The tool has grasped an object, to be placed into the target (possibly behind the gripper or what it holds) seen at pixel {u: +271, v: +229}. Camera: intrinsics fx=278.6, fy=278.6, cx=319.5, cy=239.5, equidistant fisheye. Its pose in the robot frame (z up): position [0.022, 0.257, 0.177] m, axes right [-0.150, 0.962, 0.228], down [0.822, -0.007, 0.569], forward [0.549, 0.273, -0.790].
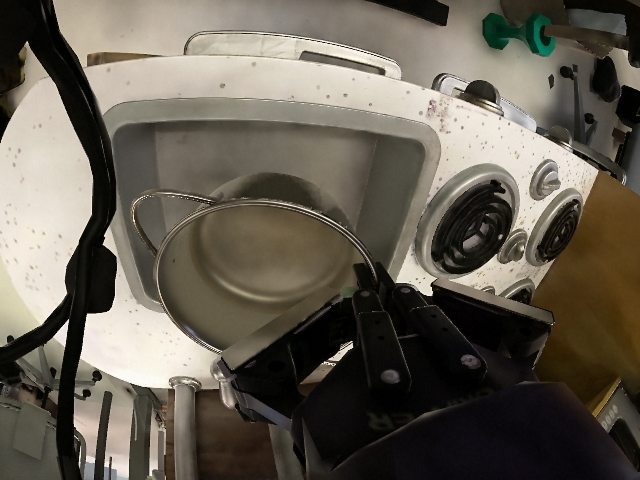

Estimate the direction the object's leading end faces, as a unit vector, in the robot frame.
[0.01, 0.18, -0.98]
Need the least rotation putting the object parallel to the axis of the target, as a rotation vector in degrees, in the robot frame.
[-11, 1, 0]
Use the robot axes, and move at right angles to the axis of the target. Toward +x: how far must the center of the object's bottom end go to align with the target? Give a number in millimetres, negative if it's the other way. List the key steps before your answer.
Move to the right ≈ 0.8 mm, along [-0.18, 0.98, 0.00]
Move further from the camera ≈ -7.1 mm, along [0.98, 0.18, 0.00]
x: 0.8 × -0.18 + -7.1 × 0.98 = -7.1 mm
So: -7.1
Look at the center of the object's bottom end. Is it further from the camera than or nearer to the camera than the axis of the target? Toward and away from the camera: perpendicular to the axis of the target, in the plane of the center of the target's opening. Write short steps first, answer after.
Leading end at x=272, y=244, target at x=271, y=229
Gap along the axis ≈ 8.9 mm
Pushed straight in, it lands at x=271, y=237
Its miss has a component of 7.9 px further from the camera
Scale that way ≈ 1.11 px/mm
Offset = 7.9 / 1.11 = 7.1 mm
So: further
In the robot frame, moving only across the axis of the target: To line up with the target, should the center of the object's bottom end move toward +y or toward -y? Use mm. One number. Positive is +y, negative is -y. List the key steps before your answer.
Move to the right ≈ 0.8 mm, along [-0.18, 0.98, 0.00]
Move further from the camera ≈ -7.1 mm, along [0.98, 0.18, 0.00]
y: 0.8 × 0.98 + -7.1 × 0.18 = -0.5 mm
So: -0.5
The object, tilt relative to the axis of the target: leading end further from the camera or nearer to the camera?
further
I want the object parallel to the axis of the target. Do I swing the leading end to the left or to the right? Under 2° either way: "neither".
left
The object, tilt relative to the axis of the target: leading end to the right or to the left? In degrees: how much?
10° right
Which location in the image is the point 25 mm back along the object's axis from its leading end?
x=269, y=266
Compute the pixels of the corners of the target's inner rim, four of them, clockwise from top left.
x=109, y=125, x=431, y=142, x=378, y=295, x=148, y=304
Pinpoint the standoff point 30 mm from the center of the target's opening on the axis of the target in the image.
x=275, y=254
